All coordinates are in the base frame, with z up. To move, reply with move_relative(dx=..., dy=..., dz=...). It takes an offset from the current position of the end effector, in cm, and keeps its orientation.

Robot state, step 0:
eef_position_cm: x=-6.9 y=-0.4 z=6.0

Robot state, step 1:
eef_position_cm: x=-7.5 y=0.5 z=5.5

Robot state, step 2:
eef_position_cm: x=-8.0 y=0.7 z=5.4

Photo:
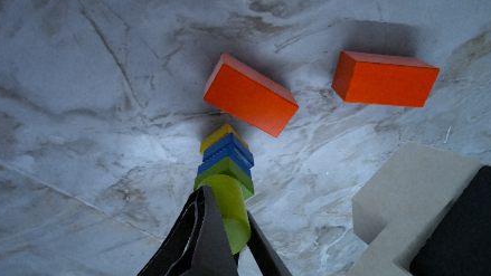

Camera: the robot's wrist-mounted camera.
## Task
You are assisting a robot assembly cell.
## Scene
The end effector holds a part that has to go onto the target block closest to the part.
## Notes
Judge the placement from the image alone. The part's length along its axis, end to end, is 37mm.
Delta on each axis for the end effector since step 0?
x=-1.1 y=1.1 z=-0.6

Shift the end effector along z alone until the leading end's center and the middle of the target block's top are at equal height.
move_relative(dx=0.0, dy=0.0, dz=-0.3)
